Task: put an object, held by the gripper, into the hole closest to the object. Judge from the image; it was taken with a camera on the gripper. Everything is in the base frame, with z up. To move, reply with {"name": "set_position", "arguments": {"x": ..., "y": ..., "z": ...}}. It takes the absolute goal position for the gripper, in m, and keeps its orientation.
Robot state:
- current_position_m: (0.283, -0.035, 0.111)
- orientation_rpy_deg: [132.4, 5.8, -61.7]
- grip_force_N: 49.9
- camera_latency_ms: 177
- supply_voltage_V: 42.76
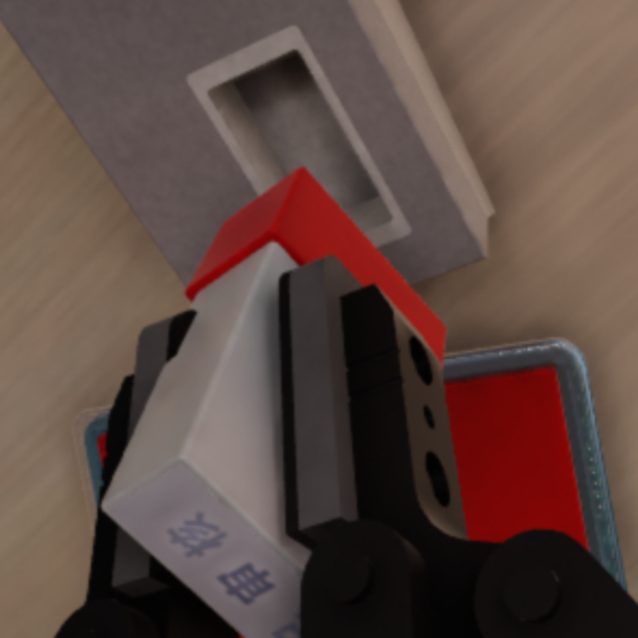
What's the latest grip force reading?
49.9 N
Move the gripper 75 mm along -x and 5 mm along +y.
{"name": "set_position", "arguments": {"x": 0.208, "y": -0.030, "z": 0.111}}
